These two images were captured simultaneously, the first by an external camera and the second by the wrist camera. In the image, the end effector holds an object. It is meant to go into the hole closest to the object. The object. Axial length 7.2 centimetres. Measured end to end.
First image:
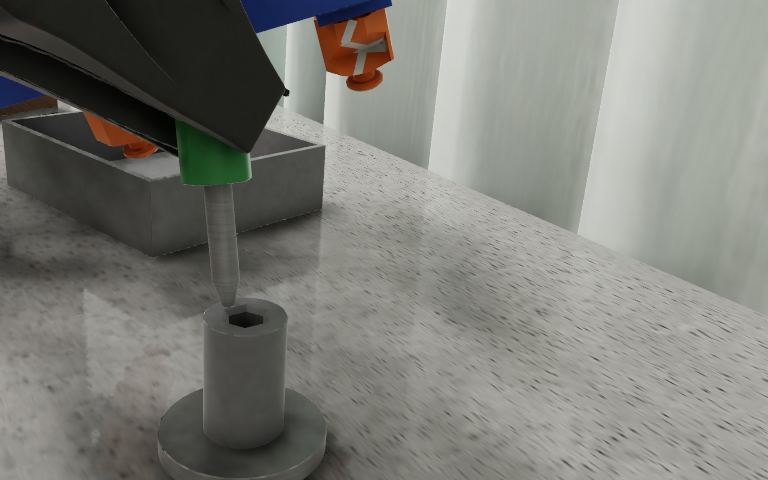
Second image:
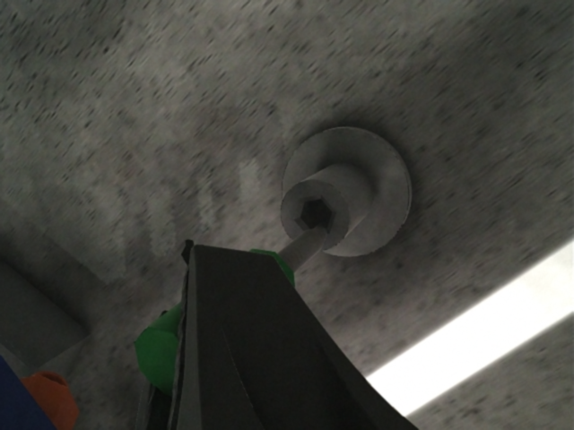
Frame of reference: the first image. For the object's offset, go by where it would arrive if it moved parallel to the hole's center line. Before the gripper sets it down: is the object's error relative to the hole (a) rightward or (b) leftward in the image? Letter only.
b
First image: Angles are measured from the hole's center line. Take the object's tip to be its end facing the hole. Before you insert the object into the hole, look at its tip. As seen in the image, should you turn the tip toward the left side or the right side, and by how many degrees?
The left side, 6 degrees
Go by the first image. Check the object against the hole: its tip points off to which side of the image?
Right
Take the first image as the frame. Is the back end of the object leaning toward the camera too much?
No
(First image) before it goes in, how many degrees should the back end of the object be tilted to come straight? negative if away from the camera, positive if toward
+12°
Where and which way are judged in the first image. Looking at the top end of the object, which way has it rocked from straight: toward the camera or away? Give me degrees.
Away from the camera, 12°
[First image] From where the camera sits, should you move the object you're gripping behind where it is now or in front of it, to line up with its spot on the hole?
Behind
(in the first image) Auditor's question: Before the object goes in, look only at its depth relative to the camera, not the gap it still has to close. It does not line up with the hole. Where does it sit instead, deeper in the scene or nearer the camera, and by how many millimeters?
Nearer the camera, 2.7 mm
